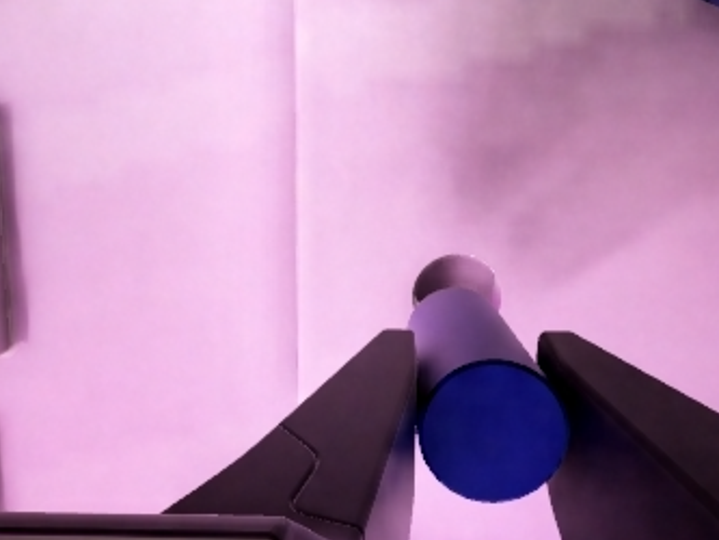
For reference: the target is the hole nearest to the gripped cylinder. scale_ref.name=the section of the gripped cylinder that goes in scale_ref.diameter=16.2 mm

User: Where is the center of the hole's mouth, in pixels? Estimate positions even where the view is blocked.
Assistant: (456, 297)
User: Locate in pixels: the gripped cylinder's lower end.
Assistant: (454, 335)
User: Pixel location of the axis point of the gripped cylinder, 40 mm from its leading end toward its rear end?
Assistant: (480, 409)
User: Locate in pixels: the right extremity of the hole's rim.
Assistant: (501, 297)
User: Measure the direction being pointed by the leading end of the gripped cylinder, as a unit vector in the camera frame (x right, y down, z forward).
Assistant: [0.04, -0.14, 0.99]
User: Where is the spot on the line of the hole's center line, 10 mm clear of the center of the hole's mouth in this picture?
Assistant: (460, 310)
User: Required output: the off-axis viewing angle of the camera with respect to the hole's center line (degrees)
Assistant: 14 degrees
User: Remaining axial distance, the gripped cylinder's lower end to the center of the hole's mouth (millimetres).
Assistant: Can't tell exactly from nearly end-on: about 17 to 34 mm. A look from the side would help.
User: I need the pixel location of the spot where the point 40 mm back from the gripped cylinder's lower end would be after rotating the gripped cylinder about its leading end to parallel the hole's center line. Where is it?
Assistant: (473, 428)
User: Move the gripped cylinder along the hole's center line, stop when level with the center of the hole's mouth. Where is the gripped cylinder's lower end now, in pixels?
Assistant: (448, 303)
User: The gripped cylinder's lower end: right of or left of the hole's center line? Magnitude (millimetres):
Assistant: Left, 1.6 mm
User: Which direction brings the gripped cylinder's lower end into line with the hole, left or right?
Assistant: Right
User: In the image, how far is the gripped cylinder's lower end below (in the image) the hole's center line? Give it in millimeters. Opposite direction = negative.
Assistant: 1.1
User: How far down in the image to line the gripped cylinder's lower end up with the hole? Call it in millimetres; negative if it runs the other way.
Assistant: -1.1
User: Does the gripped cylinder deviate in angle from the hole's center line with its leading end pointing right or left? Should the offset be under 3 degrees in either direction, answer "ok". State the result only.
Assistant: ok
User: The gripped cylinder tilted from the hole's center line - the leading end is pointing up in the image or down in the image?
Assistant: Down
